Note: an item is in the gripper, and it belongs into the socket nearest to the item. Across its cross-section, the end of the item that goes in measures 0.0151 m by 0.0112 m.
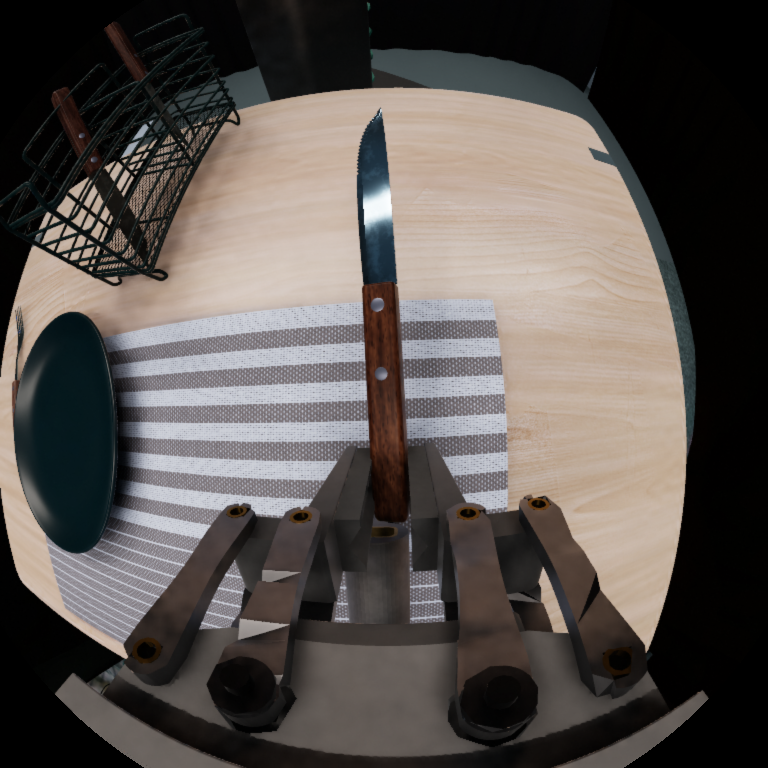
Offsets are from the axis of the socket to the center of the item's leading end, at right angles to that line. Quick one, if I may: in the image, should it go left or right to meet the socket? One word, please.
left
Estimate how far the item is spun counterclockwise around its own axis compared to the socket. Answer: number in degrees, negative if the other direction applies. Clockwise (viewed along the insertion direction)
-14
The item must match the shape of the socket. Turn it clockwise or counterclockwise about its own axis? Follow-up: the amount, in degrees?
Counterclockwise, 14°
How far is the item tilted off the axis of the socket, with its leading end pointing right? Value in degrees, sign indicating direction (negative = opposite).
1
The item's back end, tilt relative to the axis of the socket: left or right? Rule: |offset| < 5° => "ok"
ok
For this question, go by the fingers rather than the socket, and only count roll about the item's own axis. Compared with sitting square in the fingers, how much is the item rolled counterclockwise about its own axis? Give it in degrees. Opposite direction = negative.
-13
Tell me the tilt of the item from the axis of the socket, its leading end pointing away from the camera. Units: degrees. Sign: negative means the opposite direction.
8
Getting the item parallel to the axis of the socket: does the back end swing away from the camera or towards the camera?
Away
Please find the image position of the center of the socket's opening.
(375, 531)
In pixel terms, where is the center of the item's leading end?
(392, 519)
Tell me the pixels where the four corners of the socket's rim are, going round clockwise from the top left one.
(358, 527), (394, 527), (393, 536), (355, 536)
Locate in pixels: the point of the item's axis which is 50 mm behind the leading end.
(386, 405)
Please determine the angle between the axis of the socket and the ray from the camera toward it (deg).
71°
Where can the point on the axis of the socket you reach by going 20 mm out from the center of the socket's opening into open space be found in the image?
(373, 488)
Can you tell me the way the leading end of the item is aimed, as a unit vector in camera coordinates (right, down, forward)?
[0.05, 1.00, 0.01]
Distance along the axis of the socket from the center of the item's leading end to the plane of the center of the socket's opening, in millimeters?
6 mm
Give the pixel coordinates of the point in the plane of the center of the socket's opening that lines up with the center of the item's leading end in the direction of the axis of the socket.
(393, 531)
